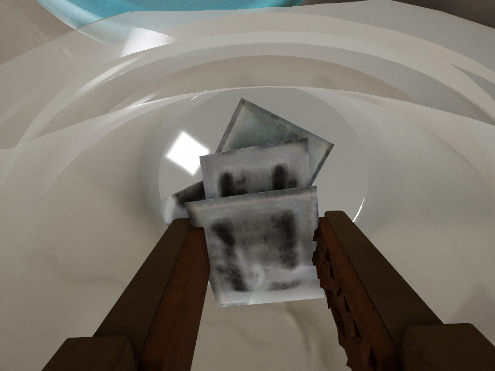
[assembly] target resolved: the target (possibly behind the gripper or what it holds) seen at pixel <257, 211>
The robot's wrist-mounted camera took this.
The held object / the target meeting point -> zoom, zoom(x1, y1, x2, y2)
zoom(150, 130, 340, 320)
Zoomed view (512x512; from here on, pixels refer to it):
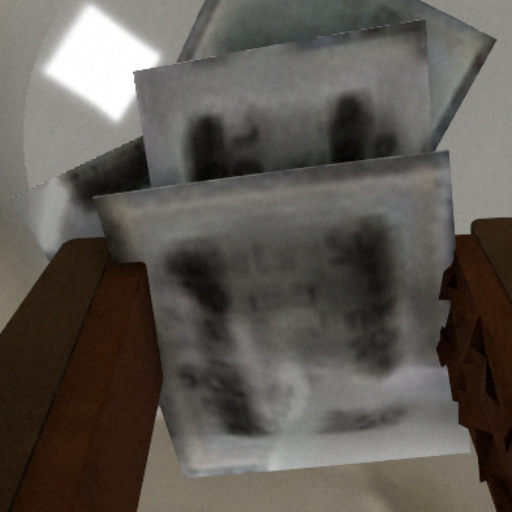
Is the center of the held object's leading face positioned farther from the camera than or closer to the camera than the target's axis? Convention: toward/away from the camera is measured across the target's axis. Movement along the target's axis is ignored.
Farther
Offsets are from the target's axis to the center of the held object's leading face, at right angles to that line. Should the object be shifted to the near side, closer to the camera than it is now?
Yes
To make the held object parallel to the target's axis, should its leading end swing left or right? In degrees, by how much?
Right, 1°
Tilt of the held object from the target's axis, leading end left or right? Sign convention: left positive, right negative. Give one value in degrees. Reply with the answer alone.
1
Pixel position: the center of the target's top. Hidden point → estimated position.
[291, 219]
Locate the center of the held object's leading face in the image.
[297, 321]
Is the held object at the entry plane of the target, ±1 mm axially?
No
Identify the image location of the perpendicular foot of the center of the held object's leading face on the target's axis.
[291, 251]
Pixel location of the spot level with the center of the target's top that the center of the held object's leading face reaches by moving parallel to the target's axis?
[296, 283]
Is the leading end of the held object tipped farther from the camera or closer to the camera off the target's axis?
Closer
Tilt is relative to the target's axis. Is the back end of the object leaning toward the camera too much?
No
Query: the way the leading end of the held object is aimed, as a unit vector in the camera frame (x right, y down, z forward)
[0.01, -0.44, 0.90]
